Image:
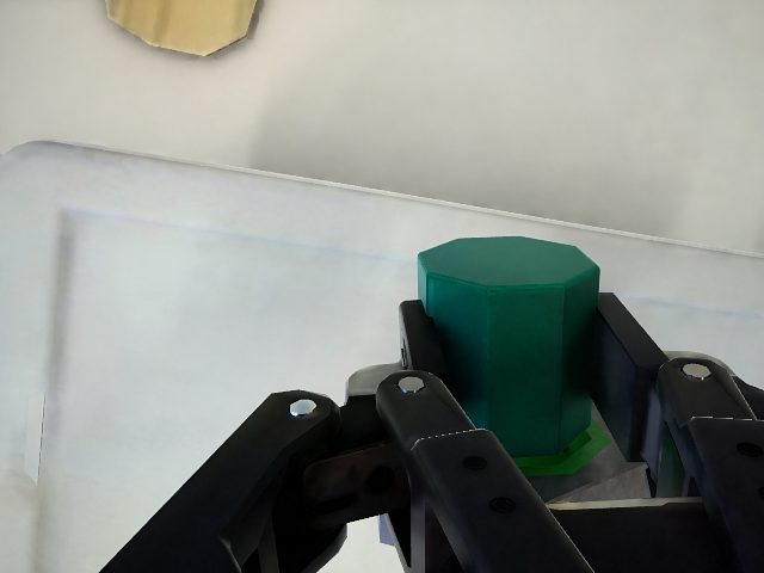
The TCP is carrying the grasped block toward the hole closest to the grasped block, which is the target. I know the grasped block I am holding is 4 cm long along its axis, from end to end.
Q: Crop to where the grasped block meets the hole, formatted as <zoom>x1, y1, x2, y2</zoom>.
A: <zoom>390, 160, 740, 510</zoom>
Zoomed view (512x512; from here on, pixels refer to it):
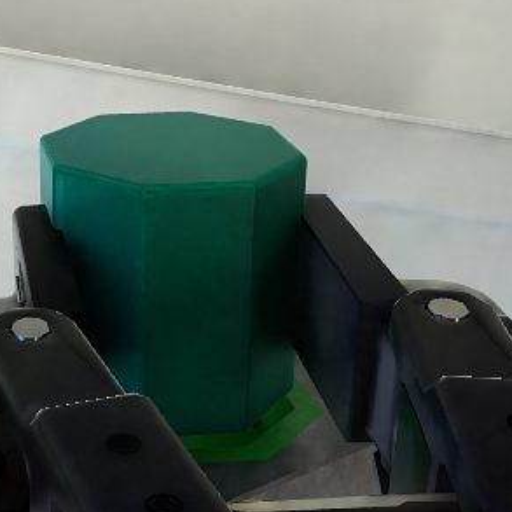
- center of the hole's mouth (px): (162, 391)
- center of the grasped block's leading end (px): (163, 376)
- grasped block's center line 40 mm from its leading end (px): (169, 143)
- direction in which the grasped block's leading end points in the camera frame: [0.03, 0.94, 0.34]
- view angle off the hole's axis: 65 deg
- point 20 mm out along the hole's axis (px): (166, 277)
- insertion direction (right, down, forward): [0.01, 0.97, 0.25]
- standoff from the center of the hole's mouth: 3.4 mm
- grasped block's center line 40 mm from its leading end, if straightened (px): (171, 137)
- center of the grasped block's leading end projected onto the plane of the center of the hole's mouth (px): (163, 395)
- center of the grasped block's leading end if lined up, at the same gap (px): (163, 371)
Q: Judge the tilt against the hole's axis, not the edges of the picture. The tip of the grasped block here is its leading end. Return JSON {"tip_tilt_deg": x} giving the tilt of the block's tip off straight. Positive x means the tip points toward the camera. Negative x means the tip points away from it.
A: {"tip_tilt_deg": -5}
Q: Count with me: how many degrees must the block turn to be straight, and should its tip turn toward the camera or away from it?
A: 5 degrees, toward the camera.
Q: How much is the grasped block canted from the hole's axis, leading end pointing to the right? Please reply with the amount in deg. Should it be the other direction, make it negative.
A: 0
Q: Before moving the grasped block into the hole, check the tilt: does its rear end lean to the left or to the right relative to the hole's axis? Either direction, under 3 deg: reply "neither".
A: neither
